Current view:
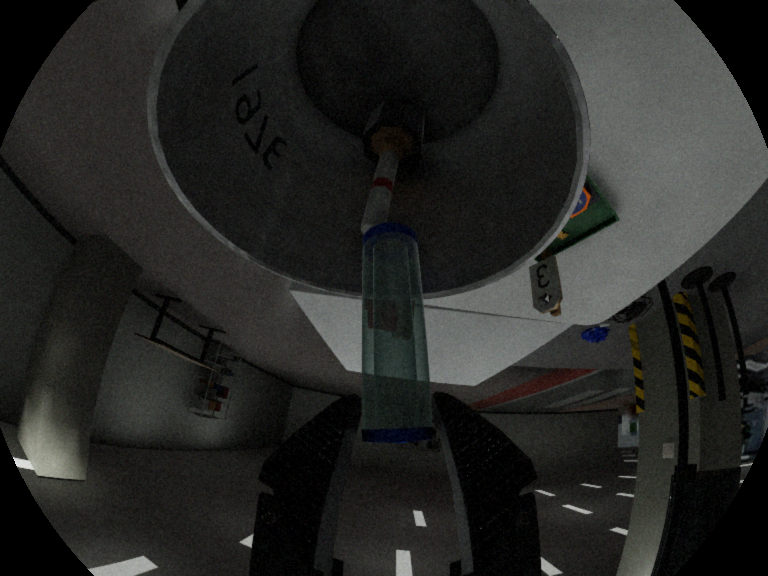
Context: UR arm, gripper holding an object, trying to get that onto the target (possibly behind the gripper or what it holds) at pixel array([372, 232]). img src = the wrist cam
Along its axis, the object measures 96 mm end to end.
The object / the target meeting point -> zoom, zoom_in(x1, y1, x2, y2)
zoom_in(300, 190, 440, 330)
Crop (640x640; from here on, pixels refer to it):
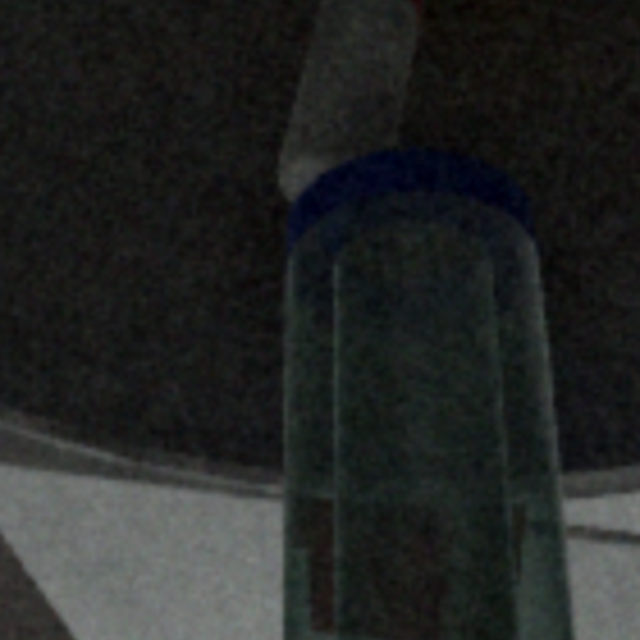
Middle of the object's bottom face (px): (410, 228)
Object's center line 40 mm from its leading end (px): (425, 554)
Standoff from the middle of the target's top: 3 mm
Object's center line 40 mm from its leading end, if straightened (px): (353, 551)
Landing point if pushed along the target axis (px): (414, 208)

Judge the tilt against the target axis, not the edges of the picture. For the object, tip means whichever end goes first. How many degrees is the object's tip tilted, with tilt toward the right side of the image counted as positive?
-9.9°

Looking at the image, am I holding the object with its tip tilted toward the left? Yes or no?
Yes

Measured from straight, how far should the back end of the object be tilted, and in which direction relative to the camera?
1.8°, away from the camera

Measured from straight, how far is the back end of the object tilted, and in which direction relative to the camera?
1.8°, toward the camera
